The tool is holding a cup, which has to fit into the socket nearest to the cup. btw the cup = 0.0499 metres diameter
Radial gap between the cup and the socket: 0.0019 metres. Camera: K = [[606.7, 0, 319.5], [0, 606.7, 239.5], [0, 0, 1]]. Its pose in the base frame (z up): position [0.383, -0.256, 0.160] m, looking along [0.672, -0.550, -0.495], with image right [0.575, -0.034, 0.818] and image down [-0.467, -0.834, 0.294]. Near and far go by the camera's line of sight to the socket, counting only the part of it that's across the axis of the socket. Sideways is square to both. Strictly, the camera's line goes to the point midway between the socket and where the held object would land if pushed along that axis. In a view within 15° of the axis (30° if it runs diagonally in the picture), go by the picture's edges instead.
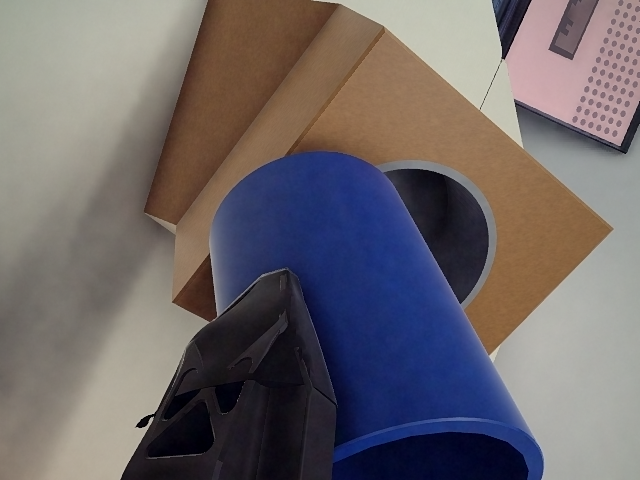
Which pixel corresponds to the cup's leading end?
(308, 237)
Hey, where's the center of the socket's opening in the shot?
(398, 259)
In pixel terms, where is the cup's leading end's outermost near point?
(265, 163)
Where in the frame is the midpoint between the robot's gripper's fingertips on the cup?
(349, 347)
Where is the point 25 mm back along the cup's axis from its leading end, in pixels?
(330, 305)
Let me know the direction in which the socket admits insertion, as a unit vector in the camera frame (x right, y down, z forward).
[-0.18, -0.45, 0.88]
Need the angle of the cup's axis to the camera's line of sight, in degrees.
40°
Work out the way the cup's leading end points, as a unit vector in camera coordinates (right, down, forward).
[-0.21, -0.61, 0.76]
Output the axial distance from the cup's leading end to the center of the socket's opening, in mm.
6.6 mm
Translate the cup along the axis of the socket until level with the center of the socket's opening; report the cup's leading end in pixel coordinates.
(304, 226)
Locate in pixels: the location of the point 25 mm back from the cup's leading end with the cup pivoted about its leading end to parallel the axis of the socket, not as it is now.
(327, 287)
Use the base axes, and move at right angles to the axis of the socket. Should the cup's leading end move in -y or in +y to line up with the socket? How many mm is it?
-y, 14.0 mm
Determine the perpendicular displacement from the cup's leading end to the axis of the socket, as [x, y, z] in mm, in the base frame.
[17.4, -14.0, 18.9]
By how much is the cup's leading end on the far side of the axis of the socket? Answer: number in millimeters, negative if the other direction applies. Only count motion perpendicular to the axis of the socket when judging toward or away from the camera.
-22.6
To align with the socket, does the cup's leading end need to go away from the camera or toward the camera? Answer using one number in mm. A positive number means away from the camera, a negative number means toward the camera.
22.6
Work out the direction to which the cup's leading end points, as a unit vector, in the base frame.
[0.68, 0.10, -0.73]
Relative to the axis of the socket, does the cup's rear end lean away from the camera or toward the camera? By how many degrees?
Away, 11°
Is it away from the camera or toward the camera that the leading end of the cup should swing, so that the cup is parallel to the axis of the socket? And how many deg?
Away, 11°
